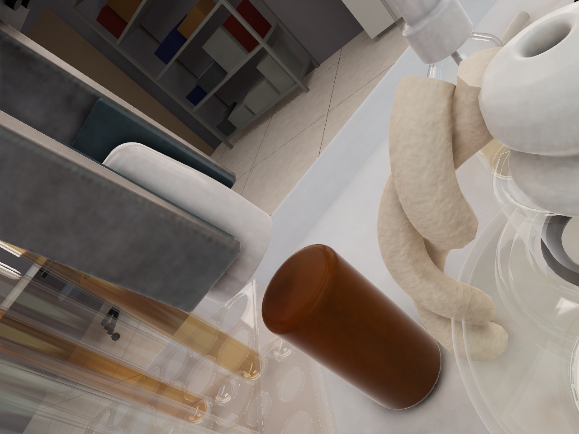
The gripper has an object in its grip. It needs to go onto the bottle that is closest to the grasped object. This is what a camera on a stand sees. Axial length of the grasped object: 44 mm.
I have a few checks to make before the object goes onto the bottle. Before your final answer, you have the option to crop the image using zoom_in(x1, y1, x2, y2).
zoom_in(150, 180, 350, 380)
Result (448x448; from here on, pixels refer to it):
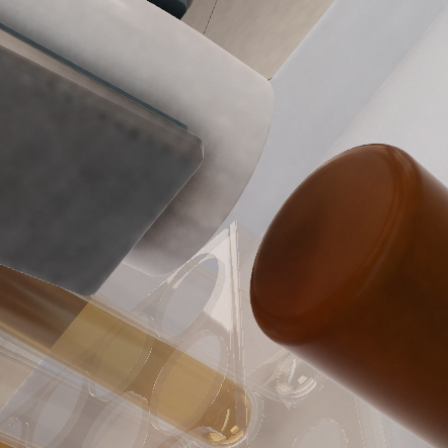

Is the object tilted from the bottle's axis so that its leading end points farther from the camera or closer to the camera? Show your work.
If it were straight, the object would be seen about 67° from end-on
It's seen about 70° from end-on
Its tail end leans 70 - 67 = 3° farther from the camera, so its leading end points closer to the camera
=> closer

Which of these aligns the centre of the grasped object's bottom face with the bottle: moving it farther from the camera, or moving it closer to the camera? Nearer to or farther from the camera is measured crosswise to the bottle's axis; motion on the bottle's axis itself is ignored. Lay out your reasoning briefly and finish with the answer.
Leading end at (205, 173), bottle at (320, 230)
Gap along the axis ≈ 18.0 mm
Pushed straight on, it lands at (301, 243)
Its miss has a component of 7.4 px farther from the camera
Scale that way ≈ 3.72 px/mm
Offset = 7.4 / 3.72 = 2.0 mm
=> closer

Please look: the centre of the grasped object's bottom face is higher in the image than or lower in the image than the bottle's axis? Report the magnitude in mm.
lower, 3.0 mm

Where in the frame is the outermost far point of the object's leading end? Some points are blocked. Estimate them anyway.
(178, 151)

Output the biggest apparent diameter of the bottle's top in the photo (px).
220 px

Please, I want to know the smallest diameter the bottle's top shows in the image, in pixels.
114 px

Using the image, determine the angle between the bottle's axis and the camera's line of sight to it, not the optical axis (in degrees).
59°

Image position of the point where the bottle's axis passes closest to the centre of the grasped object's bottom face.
(224, 158)
